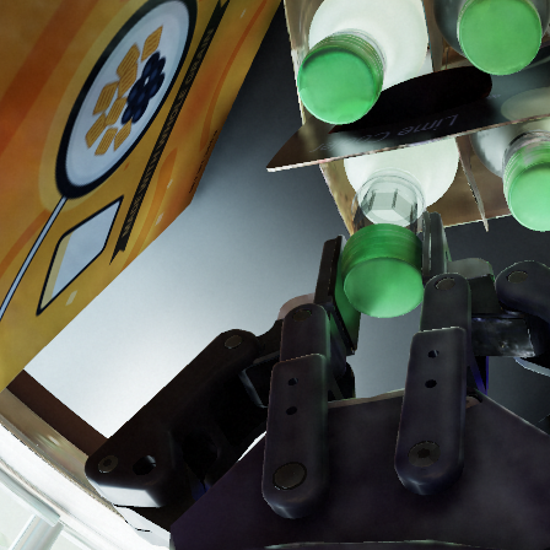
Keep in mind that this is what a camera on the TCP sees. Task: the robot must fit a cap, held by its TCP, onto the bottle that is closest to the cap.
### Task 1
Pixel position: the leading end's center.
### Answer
[383, 254]

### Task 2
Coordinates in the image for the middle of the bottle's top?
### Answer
[383, 233]

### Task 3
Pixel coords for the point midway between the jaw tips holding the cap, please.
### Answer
[386, 249]

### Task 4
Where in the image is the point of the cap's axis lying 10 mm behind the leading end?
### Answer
[384, 273]

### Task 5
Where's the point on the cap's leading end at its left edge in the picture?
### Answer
[343, 248]

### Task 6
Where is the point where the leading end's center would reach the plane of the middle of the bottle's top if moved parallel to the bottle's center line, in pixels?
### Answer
[385, 244]

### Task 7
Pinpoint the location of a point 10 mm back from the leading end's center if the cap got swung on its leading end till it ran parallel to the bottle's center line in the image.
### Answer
[380, 270]

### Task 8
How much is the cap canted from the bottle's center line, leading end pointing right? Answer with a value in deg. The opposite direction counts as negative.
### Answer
-8

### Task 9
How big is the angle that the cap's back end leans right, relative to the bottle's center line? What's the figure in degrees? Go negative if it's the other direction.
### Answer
8

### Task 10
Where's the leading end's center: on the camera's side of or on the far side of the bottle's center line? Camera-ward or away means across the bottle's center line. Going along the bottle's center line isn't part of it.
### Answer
Far side

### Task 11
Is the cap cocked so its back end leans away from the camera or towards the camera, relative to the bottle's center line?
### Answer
Away

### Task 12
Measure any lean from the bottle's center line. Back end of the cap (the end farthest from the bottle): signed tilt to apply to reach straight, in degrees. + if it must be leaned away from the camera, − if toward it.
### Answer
-4°

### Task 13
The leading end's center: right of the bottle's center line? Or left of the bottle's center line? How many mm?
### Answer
1 mm right

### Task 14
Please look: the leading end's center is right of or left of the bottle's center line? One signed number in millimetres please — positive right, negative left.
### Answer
1
